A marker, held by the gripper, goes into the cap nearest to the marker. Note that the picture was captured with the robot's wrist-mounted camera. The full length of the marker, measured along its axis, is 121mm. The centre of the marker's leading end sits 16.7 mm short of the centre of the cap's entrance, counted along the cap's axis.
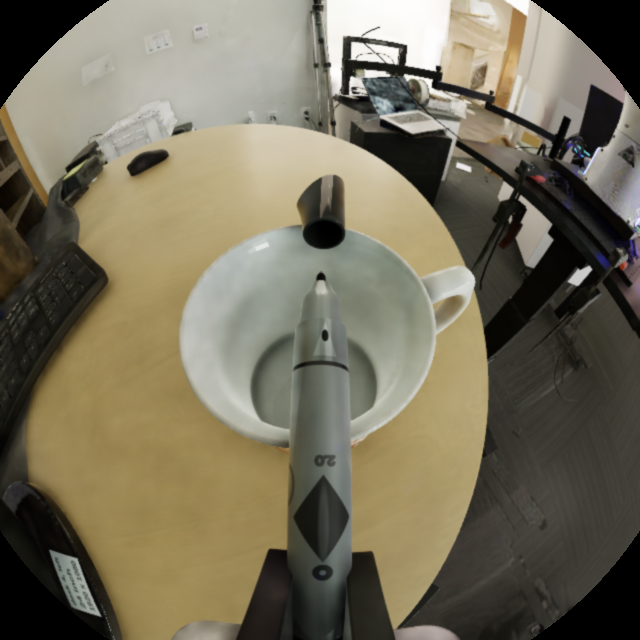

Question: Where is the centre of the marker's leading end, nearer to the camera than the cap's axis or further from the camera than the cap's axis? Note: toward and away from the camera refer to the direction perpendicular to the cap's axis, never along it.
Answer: Further
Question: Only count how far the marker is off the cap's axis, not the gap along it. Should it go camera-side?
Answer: Yes.
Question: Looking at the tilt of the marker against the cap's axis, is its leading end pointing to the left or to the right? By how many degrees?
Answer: Left, 1°
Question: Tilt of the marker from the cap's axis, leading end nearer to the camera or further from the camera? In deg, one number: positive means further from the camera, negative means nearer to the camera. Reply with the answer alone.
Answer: 1
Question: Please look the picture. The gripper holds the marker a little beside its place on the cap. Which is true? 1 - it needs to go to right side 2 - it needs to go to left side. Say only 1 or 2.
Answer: 1
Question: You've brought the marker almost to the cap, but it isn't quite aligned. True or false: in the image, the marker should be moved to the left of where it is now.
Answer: False
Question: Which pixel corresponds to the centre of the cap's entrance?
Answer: [324, 234]
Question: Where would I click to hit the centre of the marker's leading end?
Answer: [321, 270]
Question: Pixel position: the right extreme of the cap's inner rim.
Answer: [342, 235]
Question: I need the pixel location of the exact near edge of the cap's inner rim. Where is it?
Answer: [324, 219]
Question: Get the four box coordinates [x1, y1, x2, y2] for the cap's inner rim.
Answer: [305, 220, 342, 247]
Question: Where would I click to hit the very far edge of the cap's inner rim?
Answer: [323, 247]
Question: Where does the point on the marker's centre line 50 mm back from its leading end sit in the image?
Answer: [320, 420]
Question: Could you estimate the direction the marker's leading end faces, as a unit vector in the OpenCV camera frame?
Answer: [0.01, -0.85, 0.53]
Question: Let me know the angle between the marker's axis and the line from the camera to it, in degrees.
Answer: 47°
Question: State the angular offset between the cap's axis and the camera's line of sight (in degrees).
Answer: 40°
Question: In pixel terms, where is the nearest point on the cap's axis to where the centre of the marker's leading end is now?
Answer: [323, 266]
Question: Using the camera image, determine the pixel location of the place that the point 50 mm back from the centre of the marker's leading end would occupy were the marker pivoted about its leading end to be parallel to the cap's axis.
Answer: [316, 421]
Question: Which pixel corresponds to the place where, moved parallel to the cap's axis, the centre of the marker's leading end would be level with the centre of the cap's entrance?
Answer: [322, 238]
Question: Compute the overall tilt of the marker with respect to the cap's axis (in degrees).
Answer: 1°
